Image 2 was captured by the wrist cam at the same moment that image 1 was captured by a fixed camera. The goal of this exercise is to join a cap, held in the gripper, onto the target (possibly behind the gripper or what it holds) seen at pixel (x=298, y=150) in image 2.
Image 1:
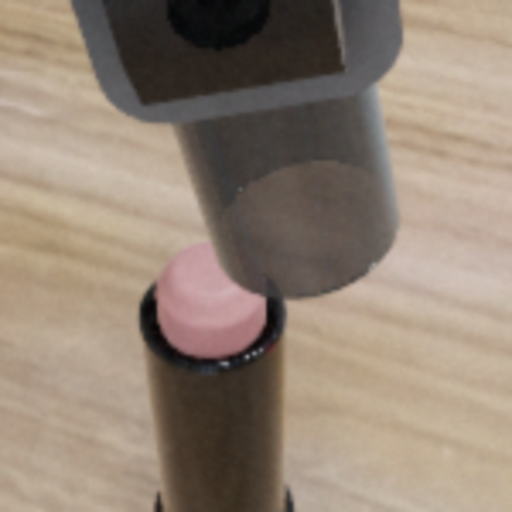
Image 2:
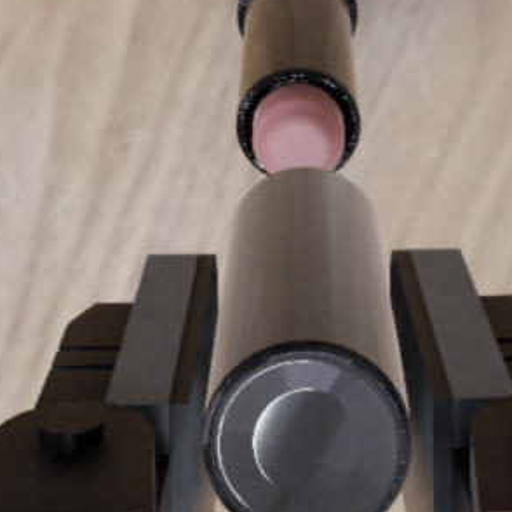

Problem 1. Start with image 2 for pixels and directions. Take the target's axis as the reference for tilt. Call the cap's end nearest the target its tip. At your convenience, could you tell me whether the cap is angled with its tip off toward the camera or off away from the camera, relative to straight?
Away
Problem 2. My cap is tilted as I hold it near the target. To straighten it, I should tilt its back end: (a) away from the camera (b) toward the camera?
a
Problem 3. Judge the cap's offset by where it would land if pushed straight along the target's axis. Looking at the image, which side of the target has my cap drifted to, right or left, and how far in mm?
Right, 0.7 mm
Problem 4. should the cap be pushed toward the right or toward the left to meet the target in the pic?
toward the left
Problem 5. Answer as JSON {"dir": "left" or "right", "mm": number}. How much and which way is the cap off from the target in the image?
{"dir": "right", "mm": 0.7}
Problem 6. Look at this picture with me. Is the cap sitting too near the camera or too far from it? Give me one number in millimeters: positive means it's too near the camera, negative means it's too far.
-9.7 mm
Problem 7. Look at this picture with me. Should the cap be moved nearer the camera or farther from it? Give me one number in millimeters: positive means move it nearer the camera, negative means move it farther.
+9.7 mm
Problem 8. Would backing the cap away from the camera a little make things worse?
Yes
